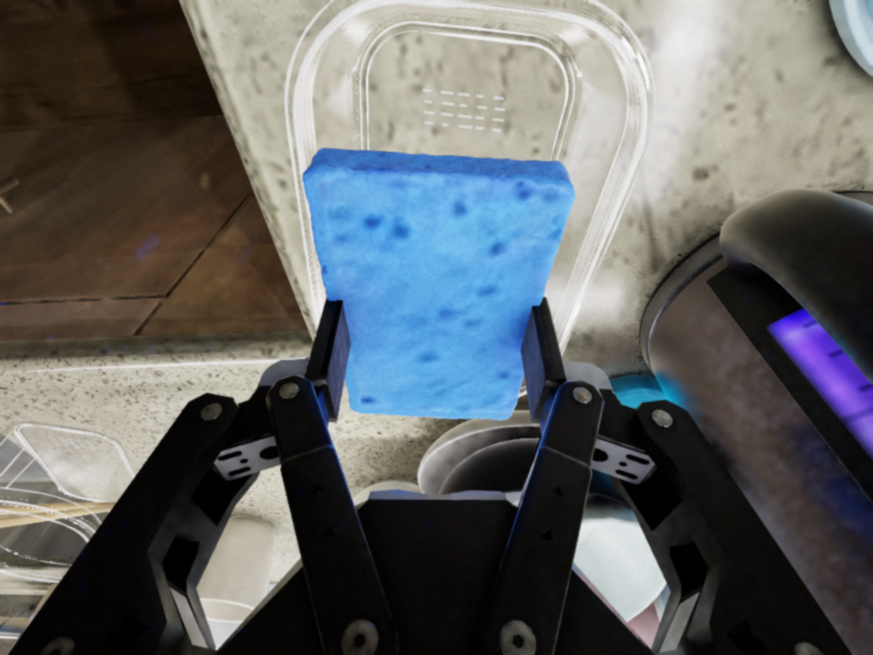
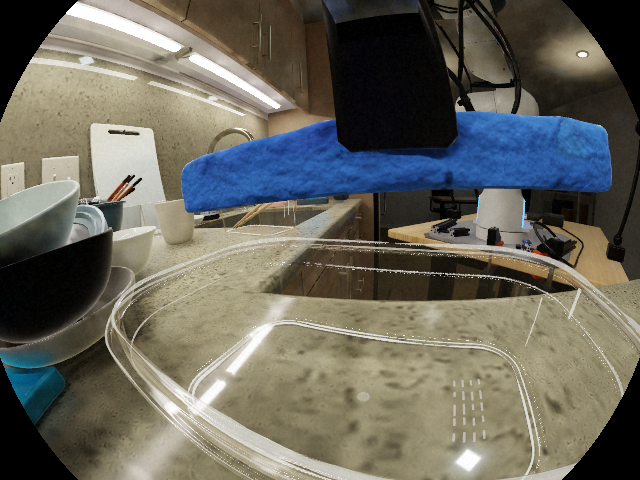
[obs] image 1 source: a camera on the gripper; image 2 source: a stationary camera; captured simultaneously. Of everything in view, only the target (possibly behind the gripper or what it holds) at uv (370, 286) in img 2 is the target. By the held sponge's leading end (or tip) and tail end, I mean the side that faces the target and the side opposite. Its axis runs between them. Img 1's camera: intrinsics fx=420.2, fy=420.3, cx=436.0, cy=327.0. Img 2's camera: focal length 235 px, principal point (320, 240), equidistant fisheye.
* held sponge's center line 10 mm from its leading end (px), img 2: (392, 158)

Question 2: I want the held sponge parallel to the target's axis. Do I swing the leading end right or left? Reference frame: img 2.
left

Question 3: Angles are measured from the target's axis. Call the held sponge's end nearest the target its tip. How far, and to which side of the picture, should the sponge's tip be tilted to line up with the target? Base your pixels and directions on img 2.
3.1° to the left
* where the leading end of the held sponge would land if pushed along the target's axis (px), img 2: (393, 280)
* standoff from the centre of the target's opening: 31.5 mm

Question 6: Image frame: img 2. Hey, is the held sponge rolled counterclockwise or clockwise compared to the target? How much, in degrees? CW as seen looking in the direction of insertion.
counterclockwise, 3.3°

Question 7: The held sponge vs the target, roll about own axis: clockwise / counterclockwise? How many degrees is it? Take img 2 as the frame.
counterclockwise, 3.3°
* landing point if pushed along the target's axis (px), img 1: (438, 256)
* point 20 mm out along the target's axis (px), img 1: (451, 300)

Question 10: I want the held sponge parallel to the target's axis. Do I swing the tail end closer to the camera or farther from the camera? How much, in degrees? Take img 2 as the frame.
closer, 0.8°
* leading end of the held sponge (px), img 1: (436, 303)
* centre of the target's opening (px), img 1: (451, 271)
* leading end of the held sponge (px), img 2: (395, 189)
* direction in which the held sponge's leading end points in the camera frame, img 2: [0.10, 0.97, 0.20]
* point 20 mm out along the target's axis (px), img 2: (370, 227)

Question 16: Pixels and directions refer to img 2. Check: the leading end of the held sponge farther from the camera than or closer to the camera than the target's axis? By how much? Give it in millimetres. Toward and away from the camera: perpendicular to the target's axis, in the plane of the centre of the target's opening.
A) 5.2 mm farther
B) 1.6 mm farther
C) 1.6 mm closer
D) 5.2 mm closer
A

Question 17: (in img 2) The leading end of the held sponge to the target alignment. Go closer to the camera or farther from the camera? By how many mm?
closer, 5.2 mm

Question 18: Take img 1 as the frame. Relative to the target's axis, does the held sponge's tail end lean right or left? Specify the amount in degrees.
left, 0.5°
